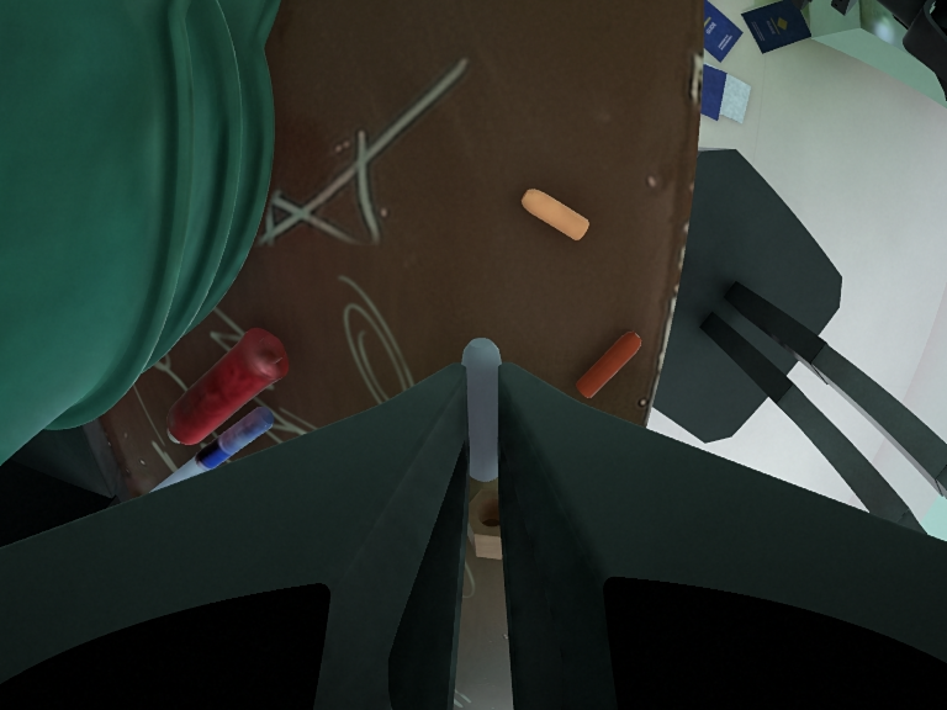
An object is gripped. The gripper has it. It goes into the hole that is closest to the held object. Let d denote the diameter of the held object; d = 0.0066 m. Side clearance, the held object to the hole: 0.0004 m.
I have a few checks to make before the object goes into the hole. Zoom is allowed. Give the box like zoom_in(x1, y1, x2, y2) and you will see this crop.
zoom_in(400, 320, 650, 570)
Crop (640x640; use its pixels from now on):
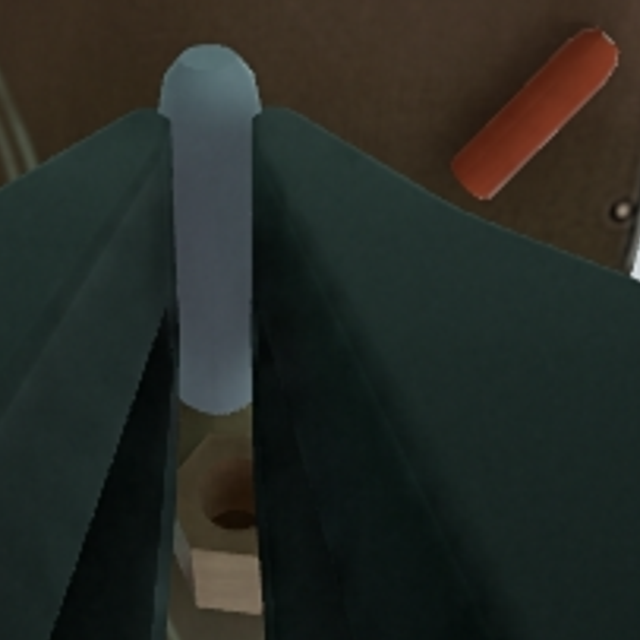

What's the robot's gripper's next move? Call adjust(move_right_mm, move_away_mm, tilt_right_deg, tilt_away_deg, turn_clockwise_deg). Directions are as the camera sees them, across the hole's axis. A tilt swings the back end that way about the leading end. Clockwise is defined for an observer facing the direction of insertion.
adjust(1.6, 0.3, 1, -23, 0)
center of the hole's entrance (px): (236, 493)
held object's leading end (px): (218, 388)
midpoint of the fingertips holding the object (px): (213, 190)
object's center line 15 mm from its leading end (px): (213, 227)
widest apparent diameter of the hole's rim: 78 px
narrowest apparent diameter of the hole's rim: 72 px
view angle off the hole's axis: 19°
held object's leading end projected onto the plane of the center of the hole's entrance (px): (220, 496)
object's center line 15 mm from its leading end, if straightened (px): (215, 295)
